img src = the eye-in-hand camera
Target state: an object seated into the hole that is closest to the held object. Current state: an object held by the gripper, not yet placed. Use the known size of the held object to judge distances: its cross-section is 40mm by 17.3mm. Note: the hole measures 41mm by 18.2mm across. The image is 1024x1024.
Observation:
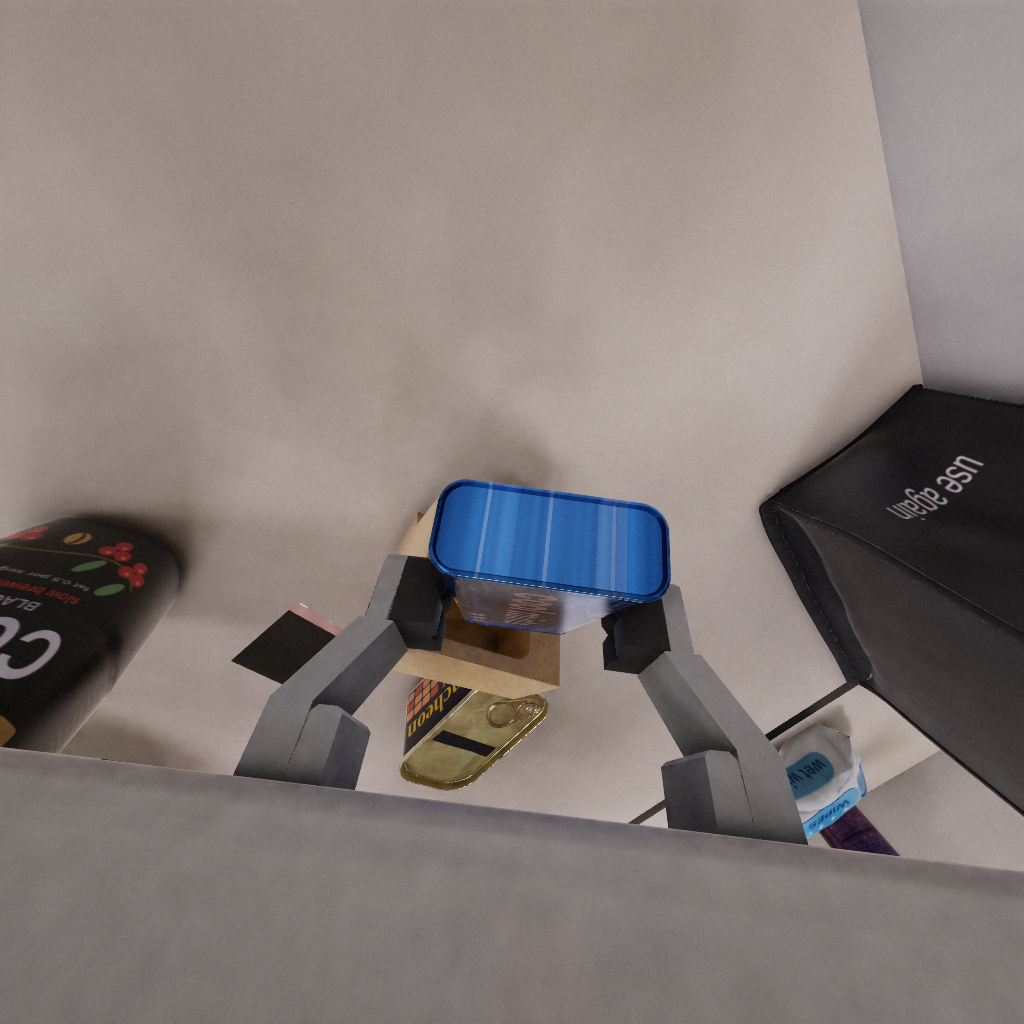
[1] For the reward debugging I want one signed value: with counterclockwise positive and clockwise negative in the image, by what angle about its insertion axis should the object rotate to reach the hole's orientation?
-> -3°
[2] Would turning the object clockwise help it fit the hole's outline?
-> Yes.
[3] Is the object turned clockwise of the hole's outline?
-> No.
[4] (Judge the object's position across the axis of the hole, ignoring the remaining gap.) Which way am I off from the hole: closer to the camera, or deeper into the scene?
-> Deeper into the scene.
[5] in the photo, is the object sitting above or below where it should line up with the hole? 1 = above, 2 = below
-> 1
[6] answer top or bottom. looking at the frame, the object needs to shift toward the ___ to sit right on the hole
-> bottom
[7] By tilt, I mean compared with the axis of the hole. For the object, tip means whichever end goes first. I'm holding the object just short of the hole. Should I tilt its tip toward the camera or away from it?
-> Toward the camera.
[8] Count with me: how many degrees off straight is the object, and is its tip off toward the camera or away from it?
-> 31 degrees, away from the camera.
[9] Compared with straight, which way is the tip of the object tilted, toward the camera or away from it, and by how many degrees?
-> Away from the camera, 31°
